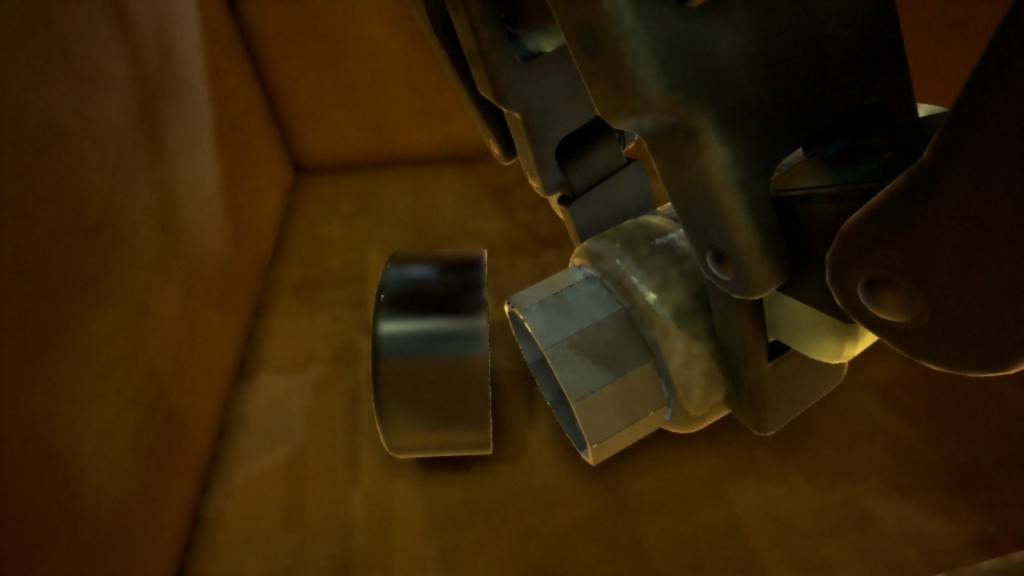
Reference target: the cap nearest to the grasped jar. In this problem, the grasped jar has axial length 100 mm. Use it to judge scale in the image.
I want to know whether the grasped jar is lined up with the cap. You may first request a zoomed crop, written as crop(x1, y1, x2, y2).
crop(360, 76, 860, 576)
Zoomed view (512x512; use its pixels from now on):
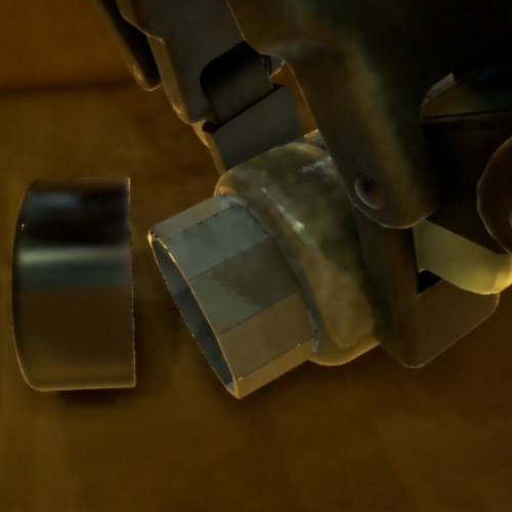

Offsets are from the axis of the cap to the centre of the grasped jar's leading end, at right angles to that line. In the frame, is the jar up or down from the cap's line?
It's down from the line in the frame.

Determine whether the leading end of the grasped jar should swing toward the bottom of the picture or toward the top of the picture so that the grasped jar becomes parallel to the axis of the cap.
Up

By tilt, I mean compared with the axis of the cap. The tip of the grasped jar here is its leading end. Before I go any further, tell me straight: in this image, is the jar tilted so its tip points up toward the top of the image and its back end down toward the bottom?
No

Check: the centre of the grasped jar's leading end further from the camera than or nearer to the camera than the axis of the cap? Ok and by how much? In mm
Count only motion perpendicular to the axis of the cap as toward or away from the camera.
Hard to tell from this view: probably between 15 mm nearer and 8 mm further. I'd look again from closer, or from another side.

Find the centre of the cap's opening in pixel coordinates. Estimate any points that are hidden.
(132, 278)

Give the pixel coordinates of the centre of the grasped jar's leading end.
(189, 310)

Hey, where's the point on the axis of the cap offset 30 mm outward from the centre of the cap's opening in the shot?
(269, 273)

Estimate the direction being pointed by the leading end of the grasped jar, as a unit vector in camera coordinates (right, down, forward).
[-0.89, 0.44, -0.14]

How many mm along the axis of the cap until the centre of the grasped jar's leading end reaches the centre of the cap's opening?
12 mm

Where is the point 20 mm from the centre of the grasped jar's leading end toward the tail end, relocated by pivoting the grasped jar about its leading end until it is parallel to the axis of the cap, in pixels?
(283, 307)

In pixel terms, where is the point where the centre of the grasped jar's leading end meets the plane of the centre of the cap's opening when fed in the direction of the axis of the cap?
(133, 313)
